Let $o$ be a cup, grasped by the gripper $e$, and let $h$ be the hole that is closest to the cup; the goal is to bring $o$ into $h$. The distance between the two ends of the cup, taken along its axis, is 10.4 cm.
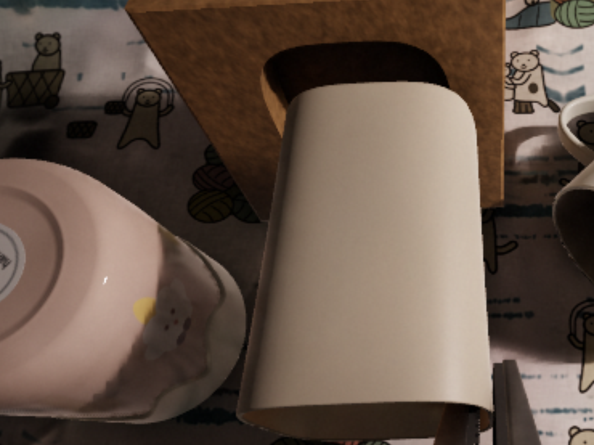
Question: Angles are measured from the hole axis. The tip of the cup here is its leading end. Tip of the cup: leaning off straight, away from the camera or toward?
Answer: Toward
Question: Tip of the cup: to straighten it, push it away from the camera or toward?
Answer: Away
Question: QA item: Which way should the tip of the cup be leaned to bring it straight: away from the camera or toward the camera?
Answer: The tip should be leaned 7.7° away from the camera.
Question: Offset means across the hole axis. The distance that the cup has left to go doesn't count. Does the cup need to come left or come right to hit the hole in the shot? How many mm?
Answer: Left, 9.2 mm
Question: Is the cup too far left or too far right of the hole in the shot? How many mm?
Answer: Right, 9.2 mm
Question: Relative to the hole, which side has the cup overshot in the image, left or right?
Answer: Right
